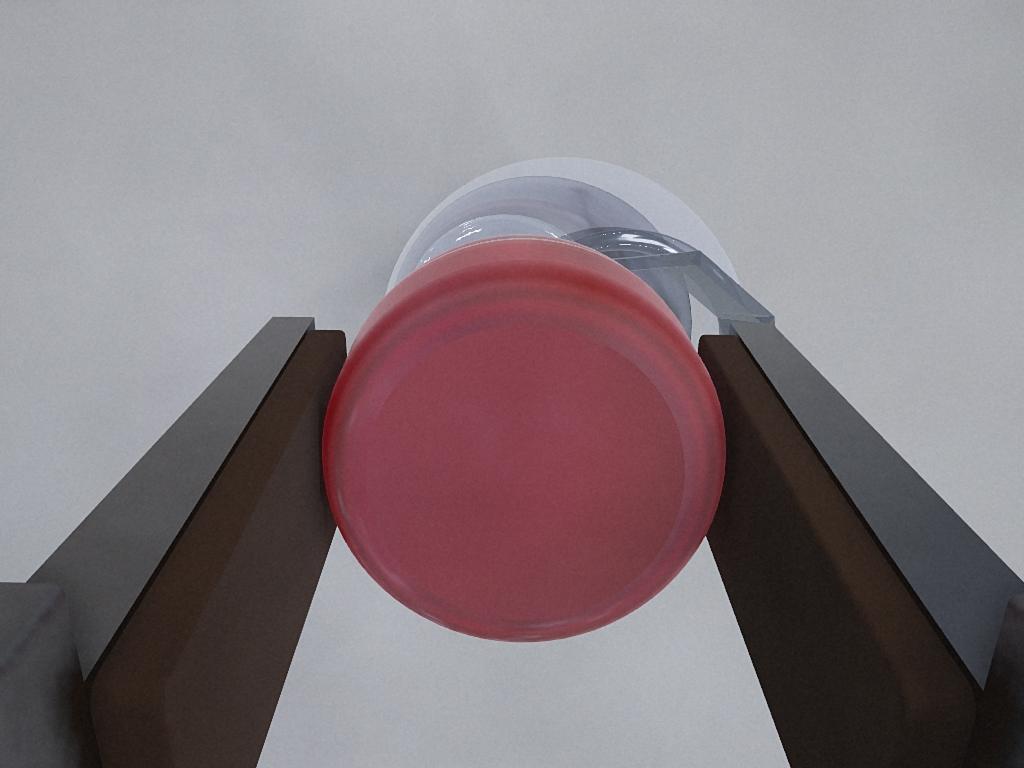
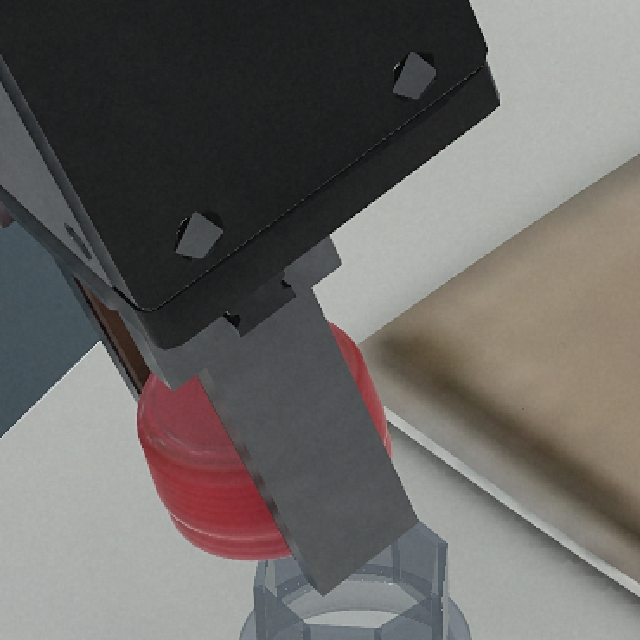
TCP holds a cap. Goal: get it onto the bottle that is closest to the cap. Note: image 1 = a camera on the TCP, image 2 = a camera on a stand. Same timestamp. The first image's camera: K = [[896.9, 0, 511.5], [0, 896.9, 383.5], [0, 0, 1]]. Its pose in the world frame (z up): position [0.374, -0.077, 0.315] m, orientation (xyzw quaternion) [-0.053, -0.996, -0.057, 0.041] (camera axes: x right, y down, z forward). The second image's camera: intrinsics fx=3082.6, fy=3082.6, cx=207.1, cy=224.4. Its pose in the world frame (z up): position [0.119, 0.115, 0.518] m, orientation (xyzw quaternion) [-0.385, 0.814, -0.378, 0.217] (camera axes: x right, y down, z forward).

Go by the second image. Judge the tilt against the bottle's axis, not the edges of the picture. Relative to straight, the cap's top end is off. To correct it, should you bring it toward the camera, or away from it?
away
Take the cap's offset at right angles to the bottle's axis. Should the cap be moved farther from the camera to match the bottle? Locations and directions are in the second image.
No
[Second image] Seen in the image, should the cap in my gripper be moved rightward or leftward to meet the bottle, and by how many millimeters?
Rightward, 8.9 mm
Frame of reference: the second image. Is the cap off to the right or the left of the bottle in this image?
The left
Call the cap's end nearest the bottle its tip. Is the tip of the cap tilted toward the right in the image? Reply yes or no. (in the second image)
yes
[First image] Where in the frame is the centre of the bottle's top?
[658, 379]
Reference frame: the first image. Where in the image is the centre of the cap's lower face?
[520, 402]
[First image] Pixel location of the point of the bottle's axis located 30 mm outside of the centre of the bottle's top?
[767, 424]
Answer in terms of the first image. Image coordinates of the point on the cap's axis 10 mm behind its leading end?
[522, 440]
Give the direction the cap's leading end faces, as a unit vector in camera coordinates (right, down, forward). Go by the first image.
[0.00, -0.30, 0.95]
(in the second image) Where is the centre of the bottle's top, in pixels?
[350, 566]
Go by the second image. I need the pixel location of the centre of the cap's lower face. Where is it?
[279, 474]
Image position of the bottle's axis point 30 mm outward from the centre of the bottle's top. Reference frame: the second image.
[342, 398]
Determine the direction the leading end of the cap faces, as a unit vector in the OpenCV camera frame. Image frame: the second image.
[0.27, 0.73, 0.62]
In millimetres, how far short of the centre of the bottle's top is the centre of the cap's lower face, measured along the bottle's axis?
6.1 mm
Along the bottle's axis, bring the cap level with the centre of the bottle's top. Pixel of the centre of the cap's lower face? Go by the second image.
[281, 507]
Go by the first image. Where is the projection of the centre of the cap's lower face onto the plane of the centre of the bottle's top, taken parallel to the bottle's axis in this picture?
[514, 394]
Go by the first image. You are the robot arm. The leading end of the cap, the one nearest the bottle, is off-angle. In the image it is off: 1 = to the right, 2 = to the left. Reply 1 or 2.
1
